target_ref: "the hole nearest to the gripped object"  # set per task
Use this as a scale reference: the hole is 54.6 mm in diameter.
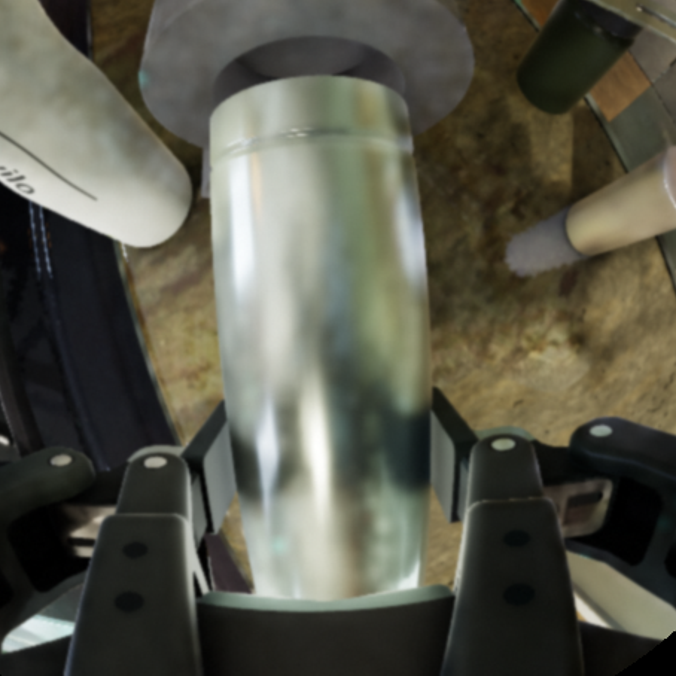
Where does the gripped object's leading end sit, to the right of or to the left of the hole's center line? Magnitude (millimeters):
left, 0.3 mm

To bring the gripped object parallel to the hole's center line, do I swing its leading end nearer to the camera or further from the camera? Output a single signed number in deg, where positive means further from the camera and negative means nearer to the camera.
8

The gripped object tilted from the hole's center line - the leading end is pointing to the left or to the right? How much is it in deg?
0 degrees

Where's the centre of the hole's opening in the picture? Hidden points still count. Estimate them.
[308, 99]

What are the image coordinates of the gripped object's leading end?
[308, 120]

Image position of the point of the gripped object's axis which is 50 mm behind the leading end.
[322, 306]

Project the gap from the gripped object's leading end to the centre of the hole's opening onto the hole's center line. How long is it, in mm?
6.6 mm

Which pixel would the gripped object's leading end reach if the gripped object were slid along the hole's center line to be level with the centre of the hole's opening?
[307, 99]
